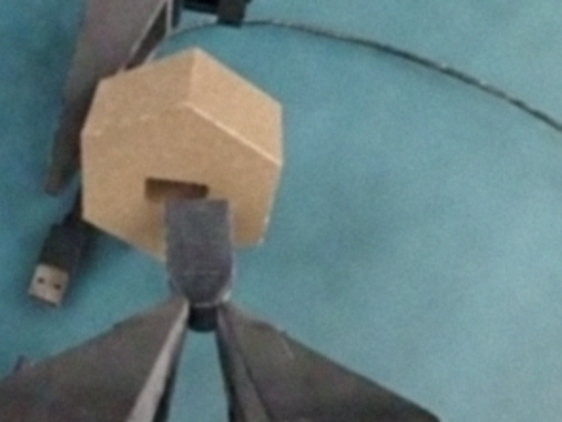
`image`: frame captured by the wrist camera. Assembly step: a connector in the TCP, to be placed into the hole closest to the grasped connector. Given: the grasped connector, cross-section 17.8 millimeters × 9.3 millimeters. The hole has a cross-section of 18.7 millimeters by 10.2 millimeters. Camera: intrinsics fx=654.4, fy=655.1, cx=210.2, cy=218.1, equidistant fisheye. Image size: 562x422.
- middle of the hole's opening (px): [176, 193]
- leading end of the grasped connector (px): [196, 207]
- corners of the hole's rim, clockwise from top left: [144, 176], [210, 184], [206, 210], [143, 201]
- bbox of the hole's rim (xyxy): [143, 176, 210, 210]
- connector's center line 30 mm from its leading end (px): [202, 310]
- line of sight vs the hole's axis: 44°
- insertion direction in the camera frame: [0.06, -0.71, 0.70]
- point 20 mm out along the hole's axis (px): [168, 245]
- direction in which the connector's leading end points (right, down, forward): [-0.06, -0.85, 0.53]
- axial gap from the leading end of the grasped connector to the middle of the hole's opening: 10.6 mm
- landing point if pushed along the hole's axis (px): [199, 181]
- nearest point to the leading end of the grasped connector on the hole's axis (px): [172, 220]
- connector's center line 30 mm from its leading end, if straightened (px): [185, 296]
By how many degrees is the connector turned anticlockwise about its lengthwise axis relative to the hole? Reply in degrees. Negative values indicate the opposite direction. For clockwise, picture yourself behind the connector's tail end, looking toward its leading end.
2
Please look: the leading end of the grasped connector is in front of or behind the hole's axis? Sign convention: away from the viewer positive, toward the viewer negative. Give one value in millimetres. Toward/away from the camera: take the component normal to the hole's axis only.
-5.9
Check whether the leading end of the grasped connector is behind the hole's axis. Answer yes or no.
no
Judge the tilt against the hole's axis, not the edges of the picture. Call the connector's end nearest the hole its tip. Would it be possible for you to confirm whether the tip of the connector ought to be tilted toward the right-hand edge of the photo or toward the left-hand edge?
It ought to be tilted toward the right-hand edge.
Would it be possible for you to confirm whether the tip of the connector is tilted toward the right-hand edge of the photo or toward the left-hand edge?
It is tilted toward the left-hand edge.
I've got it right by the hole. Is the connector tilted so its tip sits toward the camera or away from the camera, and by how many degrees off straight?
Tip toward the camera, 12°
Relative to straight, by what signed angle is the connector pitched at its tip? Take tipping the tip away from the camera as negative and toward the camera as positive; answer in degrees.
+12°
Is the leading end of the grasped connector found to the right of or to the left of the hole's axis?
right
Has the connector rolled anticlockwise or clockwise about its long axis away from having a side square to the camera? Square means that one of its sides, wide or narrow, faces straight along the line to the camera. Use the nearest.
clockwise
